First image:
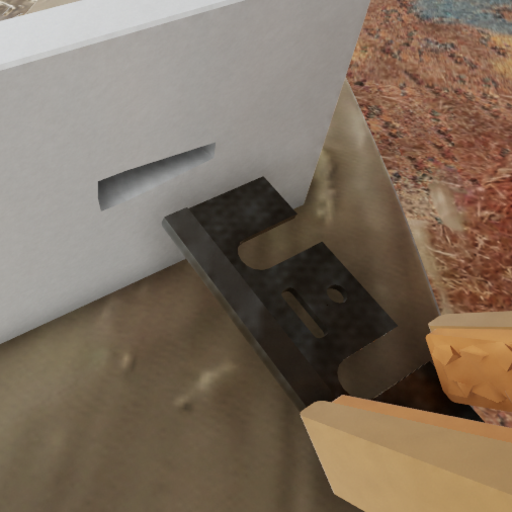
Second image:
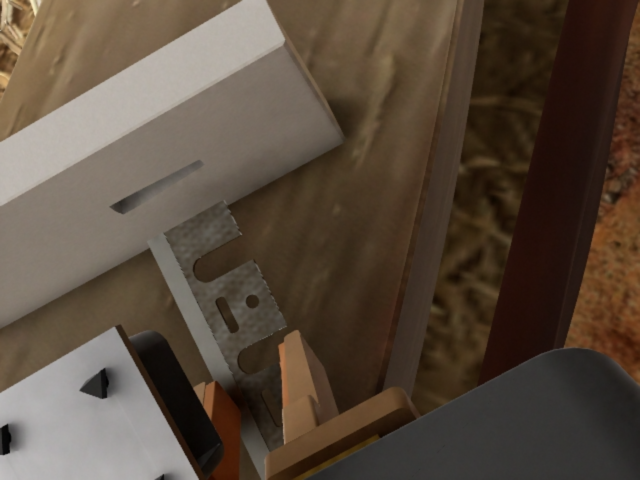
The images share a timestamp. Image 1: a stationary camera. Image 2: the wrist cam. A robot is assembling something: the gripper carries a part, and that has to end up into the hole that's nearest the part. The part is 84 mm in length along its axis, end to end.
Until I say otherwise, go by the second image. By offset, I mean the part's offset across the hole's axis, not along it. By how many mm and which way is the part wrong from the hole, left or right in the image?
4 mm right
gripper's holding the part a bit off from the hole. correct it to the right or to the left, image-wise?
to the left
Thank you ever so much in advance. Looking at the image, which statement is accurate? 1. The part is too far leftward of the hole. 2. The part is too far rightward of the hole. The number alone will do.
2
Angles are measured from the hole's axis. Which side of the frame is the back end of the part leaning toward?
Right
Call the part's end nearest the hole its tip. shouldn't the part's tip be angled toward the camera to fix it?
no
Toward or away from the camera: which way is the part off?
Toward the camera
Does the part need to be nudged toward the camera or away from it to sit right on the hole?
Away from it
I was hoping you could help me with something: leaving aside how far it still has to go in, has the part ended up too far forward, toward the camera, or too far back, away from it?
forward
